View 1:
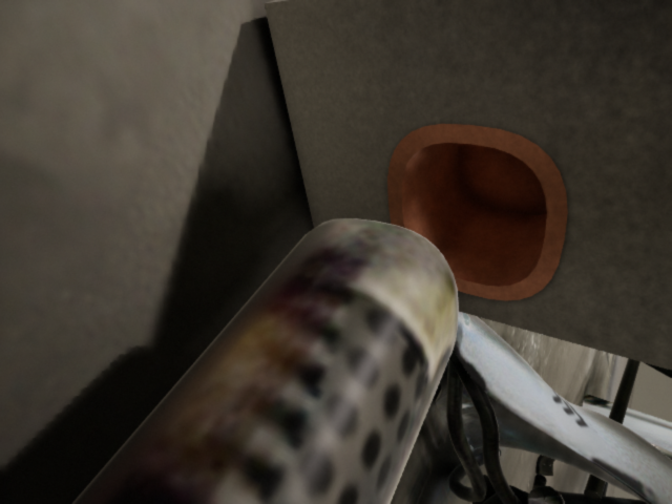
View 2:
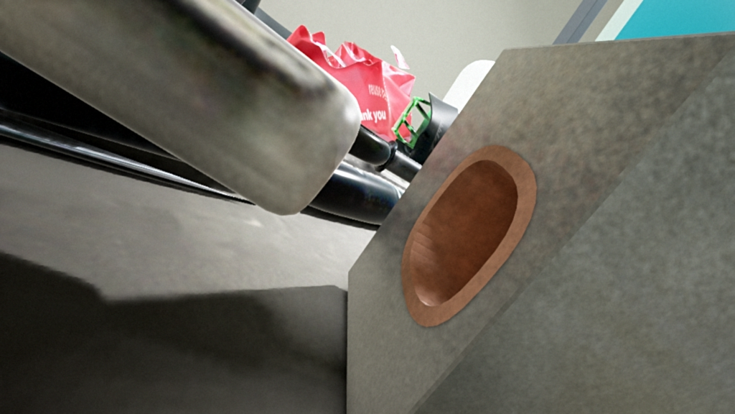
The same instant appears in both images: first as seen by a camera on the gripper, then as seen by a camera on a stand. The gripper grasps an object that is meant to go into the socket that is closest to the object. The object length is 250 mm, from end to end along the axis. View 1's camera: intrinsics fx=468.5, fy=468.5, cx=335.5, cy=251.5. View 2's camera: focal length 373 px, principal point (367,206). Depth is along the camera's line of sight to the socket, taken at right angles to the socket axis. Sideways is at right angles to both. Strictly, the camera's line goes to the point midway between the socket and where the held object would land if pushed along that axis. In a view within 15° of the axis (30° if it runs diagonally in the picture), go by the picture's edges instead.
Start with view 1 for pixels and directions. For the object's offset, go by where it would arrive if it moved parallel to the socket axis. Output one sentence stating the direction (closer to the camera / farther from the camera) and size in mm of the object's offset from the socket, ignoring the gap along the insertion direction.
The object is 2 mm closer to the camera.
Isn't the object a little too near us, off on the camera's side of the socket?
Yes
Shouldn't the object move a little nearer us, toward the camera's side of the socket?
No
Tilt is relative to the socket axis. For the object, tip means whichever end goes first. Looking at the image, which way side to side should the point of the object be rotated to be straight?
Right
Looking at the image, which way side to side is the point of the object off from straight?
Left
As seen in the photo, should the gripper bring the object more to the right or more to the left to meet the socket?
It should bring it more to the right.
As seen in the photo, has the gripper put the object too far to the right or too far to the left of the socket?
It has put it too far to the left.
